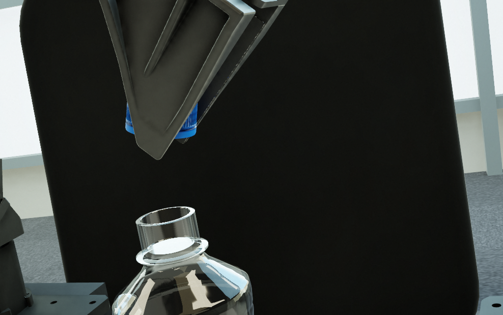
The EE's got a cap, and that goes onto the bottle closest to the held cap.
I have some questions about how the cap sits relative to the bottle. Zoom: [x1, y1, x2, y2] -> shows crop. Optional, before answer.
[90, 60, 290, 260]
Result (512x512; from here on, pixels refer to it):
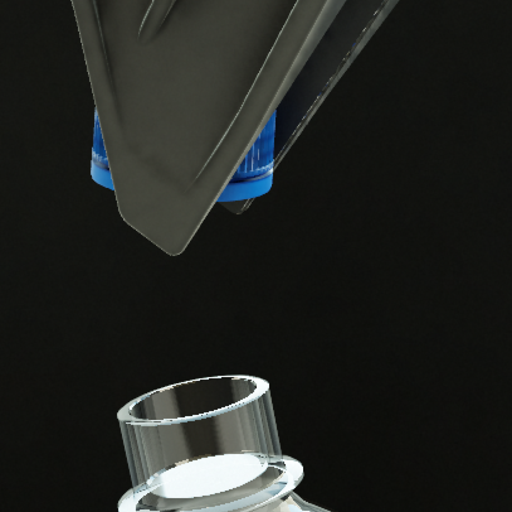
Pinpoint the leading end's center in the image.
x=181, y=180
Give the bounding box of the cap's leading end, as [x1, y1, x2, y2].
[91, 160, 271, 202]
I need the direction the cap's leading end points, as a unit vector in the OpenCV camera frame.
[-0.09, 0.96, 0.25]
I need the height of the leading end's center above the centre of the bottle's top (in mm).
35.2 mm
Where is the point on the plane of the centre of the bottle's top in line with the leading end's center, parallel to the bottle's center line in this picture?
x=218, y=368
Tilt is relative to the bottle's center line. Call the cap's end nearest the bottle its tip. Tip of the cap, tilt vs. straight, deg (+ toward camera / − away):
-5°
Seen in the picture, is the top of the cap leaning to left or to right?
right
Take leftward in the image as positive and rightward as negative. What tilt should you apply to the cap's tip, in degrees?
-14°
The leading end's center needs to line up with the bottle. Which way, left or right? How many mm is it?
Left, 5.5 mm
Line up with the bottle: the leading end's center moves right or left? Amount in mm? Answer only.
Left, 5.5 mm
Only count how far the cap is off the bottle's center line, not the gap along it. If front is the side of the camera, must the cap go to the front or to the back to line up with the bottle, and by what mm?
To the front, 16.2 mm.
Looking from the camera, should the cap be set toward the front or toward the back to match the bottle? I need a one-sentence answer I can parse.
It should be set toward the front.
